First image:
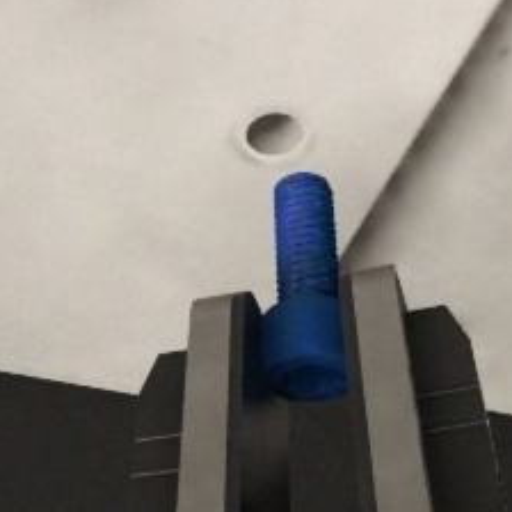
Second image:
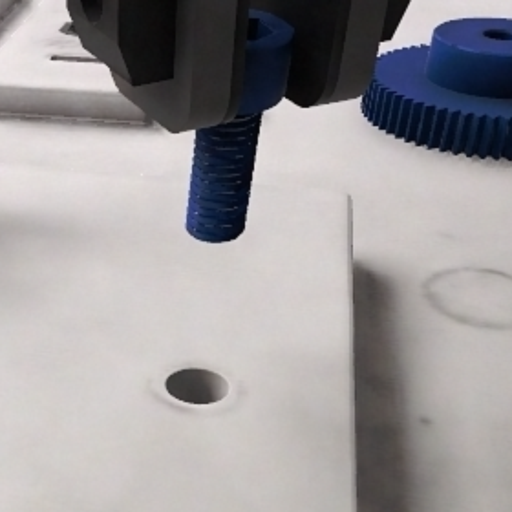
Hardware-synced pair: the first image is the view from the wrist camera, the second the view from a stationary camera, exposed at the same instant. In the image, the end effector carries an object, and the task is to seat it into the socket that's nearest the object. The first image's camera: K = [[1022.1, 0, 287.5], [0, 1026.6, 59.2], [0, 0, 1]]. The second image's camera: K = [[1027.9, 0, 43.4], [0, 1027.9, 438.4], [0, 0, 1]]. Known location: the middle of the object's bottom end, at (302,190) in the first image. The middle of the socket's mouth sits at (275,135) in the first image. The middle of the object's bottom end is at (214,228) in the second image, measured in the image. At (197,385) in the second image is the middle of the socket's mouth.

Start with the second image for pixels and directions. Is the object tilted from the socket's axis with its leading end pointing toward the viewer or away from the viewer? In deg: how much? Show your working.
If it were straight, the object would be seen about 65° from end-on
It's seen about 57° from end-on
Its tail end leans 65 - 57 = 8° toward the viewer, so its leading end points away from the viewer
=> away, 8 degrees

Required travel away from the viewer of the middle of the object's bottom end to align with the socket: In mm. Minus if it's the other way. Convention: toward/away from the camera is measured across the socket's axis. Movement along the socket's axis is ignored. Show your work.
The second image: leading end at (214,228), socket at (197,385)
The first image: leading end at (302,190), socket at (275,135)
Let g be the gap along the axis, d the offset away from the second image's camera, and s the offset to the right in the second image
s ≈ 0.3 mm
In the second image it looks 21.7 mm out along the axis: 0.83 g + 0.55 d = 21.7
In the first image it looks 7.8 mm out along the axis: 0.68 g - 0.68 d + 0.26 s = 7.8
Solving: g = 20.3 mm, d = 8.9 mm
=> -8.9

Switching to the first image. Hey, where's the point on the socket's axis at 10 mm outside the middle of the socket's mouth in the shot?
(277,180)

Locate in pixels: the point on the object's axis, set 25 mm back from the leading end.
(312,356)

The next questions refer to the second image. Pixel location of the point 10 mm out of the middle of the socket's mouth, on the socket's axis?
(203,324)

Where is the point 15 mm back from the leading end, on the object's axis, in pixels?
(227,128)

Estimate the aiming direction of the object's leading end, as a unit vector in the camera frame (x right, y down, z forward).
[0.01, 0.71, 0.71]

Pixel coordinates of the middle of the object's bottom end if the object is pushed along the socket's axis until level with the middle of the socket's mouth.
(202,352)

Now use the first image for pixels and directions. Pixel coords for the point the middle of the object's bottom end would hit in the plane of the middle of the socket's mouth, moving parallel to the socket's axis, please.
(294,94)
